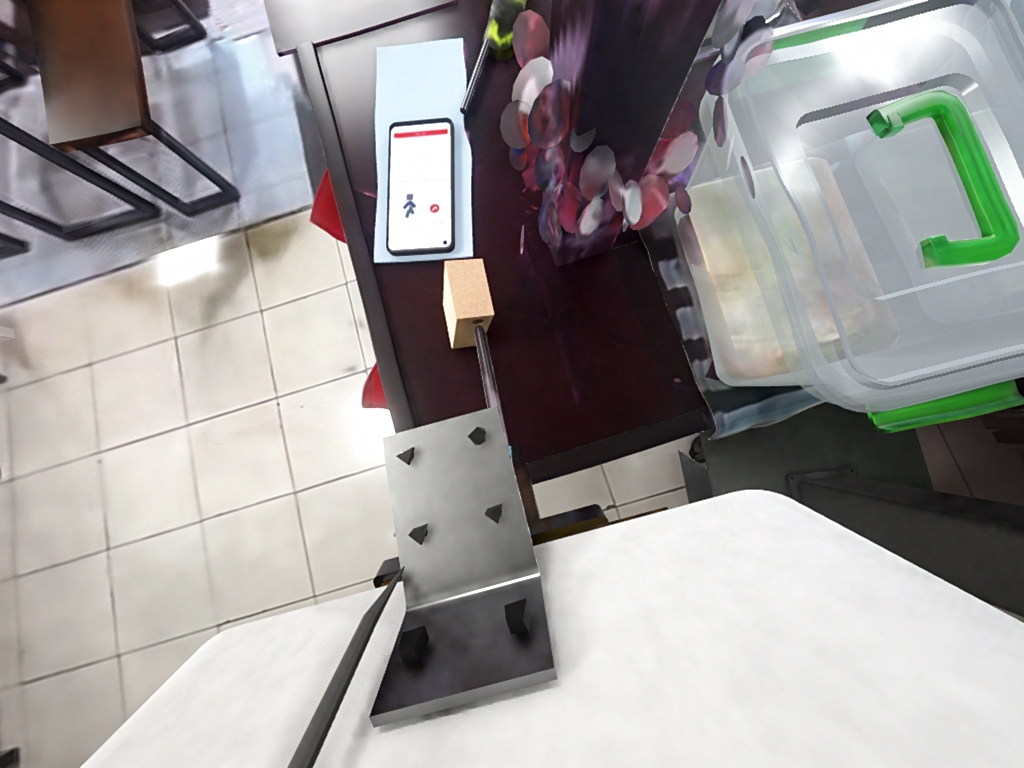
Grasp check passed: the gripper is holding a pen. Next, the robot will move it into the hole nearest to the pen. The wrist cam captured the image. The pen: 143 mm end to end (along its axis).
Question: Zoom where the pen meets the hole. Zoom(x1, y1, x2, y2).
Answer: zoom(410, 280, 510, 380)
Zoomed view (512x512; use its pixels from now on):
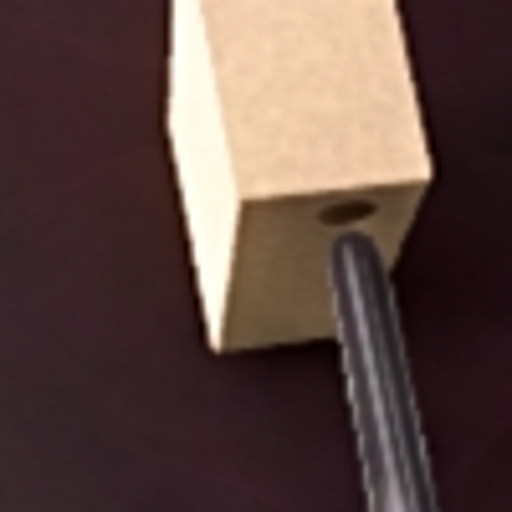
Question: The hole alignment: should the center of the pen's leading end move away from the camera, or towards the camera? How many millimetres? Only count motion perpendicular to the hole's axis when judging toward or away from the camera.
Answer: Can't tell exactly from this view: probably between 1 mm towards and 9 mm away. I'd look again from closer, or from another side.
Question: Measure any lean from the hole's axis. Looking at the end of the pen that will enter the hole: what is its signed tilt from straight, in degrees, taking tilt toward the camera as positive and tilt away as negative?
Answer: -25°
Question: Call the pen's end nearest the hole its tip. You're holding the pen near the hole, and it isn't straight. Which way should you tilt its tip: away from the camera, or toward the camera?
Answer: toward
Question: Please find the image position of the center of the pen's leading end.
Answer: (353, 246)
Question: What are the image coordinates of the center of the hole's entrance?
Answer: (346, 212)
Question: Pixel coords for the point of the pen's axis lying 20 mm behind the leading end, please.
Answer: (371, 340)
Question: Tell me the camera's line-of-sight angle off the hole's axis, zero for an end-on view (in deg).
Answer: 69
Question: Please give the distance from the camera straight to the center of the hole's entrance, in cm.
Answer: 25.1 cm
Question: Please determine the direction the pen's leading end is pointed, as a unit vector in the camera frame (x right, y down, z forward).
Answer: [-0.20, -0.82, 0.54]
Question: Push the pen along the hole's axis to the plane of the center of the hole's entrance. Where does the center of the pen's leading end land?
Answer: (346, 211)
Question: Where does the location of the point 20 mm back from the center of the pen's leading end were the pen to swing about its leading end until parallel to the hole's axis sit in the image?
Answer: (378, 366)
